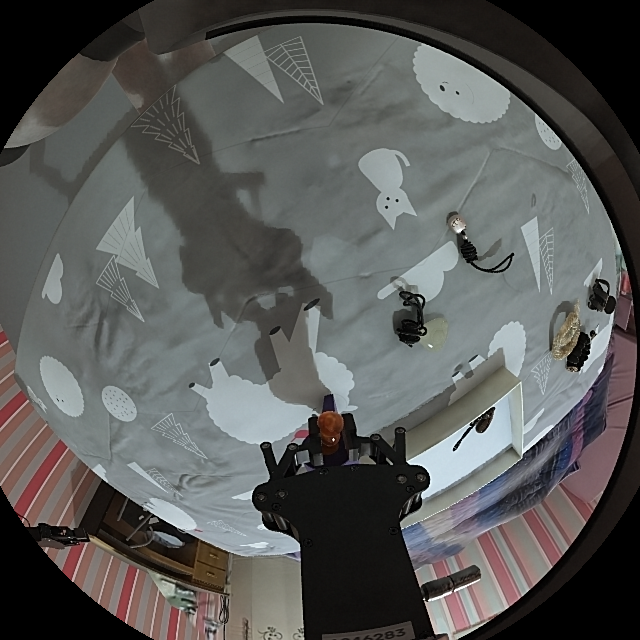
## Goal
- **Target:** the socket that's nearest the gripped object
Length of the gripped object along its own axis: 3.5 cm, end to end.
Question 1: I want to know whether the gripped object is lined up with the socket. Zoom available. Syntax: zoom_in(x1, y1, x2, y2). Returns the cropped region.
zoom_in(280, 390, 380, 490)
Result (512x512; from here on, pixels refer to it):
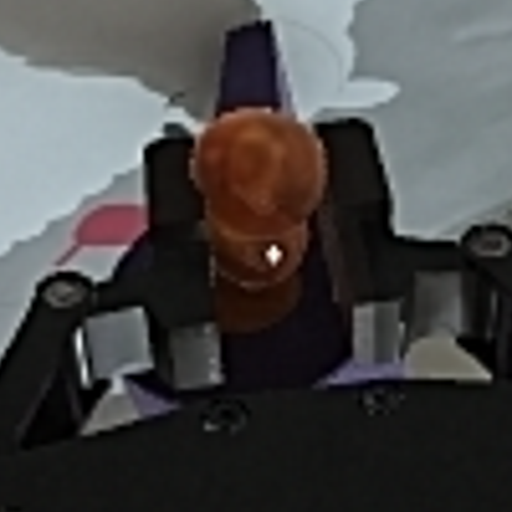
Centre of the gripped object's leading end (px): (254, 280)
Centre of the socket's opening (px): (242, 290)
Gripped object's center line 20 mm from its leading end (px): (256, 202)
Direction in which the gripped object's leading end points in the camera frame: [0.01, 0.88, 0.47]
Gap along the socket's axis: 0.000 m
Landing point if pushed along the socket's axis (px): (254, 280)
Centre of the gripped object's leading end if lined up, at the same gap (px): (242, 289)

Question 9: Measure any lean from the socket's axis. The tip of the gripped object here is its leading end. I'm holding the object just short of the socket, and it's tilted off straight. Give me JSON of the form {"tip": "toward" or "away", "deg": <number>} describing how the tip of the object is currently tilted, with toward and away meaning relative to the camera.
{"tip": "away", "deg": 8}

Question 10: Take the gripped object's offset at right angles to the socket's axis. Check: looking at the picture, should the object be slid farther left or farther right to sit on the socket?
Farther left

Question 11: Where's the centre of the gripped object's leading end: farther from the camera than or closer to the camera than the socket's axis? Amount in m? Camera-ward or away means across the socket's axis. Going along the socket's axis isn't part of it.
0.001 m farther

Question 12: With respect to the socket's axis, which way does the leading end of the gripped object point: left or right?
Left

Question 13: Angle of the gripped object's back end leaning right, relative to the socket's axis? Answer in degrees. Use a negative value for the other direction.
10
